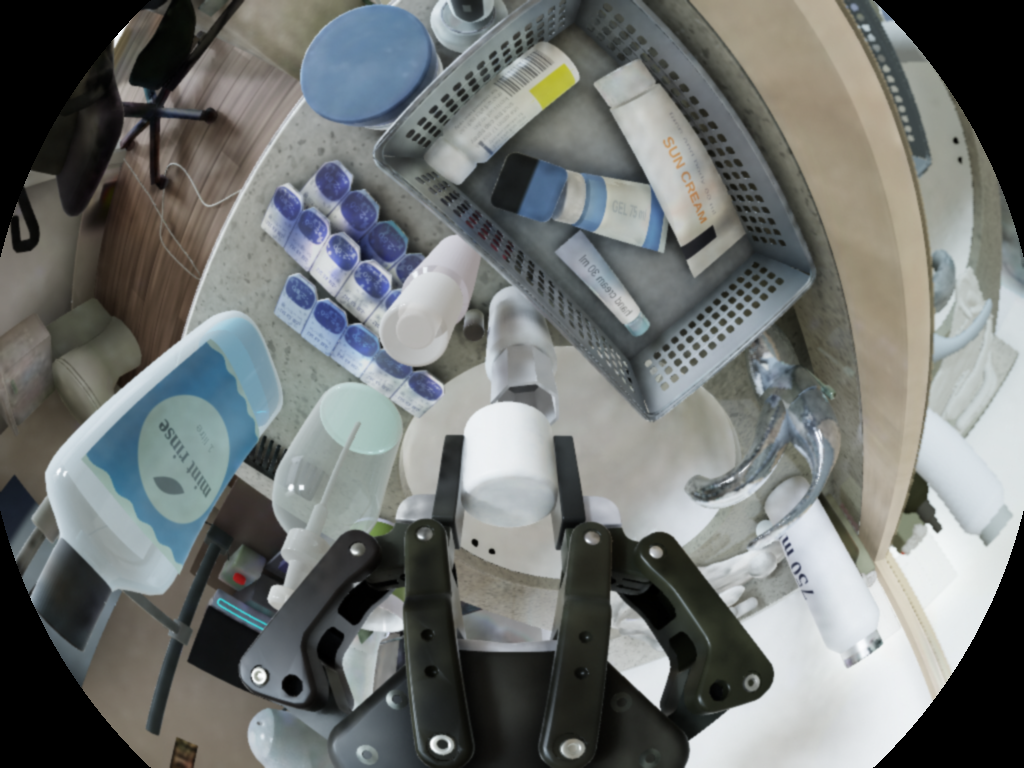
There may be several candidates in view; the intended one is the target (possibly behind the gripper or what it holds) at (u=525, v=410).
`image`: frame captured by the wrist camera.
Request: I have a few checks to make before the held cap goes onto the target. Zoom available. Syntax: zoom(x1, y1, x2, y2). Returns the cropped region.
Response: zoom(410, 350, 600, 540)
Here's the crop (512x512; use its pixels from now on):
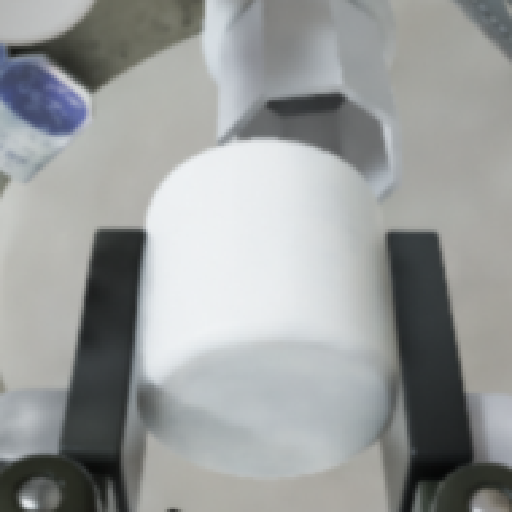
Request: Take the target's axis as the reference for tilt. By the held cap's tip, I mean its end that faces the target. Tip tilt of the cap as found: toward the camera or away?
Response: As found, the tip is tilted 4° toward the camera.
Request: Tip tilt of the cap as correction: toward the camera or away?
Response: As correction, the tip should be tilted 4° away from the camera.
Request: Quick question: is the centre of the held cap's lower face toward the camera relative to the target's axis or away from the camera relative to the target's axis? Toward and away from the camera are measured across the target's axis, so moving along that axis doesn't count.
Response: Away
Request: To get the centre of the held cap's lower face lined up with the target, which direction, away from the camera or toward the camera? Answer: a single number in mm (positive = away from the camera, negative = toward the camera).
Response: -5.3
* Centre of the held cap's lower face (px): (263,223)
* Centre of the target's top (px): (311,163)
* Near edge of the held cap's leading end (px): (257,132)
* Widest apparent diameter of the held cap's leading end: 231 px
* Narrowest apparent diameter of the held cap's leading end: 165 px
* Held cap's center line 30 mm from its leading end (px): (267,388)
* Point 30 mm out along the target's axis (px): (323,305)
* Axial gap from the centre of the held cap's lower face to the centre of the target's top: 6.8 mm
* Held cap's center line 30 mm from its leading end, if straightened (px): (266,377)
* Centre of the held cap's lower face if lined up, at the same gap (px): (314,191)
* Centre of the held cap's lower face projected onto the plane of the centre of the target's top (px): (263,194)
